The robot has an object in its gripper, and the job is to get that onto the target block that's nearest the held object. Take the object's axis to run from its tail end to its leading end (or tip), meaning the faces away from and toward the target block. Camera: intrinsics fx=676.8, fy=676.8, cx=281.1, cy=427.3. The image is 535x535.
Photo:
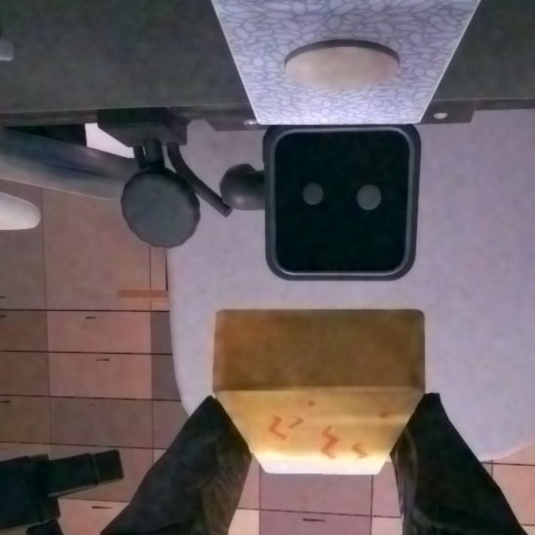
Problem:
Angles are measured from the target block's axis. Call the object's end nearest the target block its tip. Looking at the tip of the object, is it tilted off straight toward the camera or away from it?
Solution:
Away

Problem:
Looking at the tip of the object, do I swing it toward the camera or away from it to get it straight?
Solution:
Toward

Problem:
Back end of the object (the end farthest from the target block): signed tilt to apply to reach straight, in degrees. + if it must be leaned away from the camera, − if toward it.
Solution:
20°

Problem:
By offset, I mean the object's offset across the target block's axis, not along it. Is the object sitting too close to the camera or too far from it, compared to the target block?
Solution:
Too close

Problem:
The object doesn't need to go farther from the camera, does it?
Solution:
Yes, it does.

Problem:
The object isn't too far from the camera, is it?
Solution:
No, it isn't.

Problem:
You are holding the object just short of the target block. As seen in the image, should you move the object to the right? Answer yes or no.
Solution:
Yes
